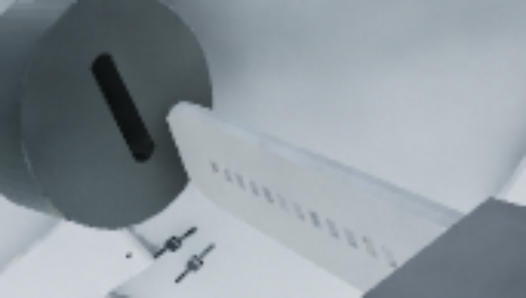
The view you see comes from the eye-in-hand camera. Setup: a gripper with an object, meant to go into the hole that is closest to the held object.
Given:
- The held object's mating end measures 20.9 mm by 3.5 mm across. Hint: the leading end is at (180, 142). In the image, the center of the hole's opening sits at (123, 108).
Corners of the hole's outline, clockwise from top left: (87, 64), (107, 49), (157, 151), (138, 167)
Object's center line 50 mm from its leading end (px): (331, 219)
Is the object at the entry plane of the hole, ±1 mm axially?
Yes
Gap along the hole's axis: 0.8 mm
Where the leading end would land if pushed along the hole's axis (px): (177, 141)
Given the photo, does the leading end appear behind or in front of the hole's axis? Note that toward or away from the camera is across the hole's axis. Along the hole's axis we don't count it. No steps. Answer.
Behind
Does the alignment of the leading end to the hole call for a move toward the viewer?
Yes
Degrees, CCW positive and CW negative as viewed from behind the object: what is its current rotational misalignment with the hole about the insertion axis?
-5.3°
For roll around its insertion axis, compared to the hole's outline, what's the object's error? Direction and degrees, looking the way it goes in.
Clockwise 5.3°
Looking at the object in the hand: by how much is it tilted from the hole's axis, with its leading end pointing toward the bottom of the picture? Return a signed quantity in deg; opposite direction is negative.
-8.4
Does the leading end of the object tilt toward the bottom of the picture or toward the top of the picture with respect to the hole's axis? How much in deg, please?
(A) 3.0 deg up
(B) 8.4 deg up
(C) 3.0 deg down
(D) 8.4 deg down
B
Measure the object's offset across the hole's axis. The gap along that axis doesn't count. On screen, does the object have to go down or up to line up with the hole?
Up
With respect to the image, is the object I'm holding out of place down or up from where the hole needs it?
down
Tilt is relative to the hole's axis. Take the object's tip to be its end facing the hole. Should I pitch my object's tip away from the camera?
No.
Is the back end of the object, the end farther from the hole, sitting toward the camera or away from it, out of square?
Toward the camera
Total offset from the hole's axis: 14.6 mm
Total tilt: 13.9 deg
